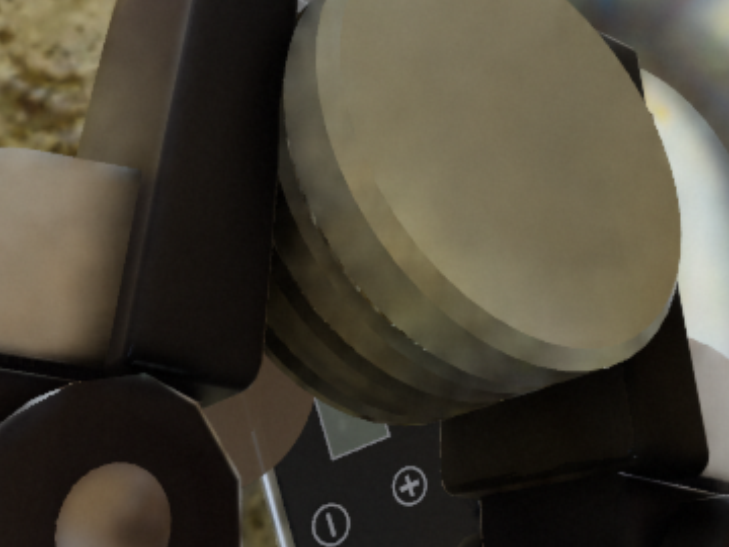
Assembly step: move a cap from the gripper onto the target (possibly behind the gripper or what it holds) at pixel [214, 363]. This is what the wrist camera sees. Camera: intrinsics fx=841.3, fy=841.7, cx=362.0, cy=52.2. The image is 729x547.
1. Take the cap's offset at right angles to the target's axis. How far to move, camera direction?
2.2 mm toward the camera.

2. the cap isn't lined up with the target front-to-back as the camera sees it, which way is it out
back, away from the camera

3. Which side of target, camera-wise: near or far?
Far.

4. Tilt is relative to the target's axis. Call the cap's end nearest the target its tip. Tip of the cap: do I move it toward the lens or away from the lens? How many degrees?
Away from the lens, 7°

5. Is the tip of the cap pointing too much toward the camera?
Yes

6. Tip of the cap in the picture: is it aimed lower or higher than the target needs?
lower

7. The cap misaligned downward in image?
No
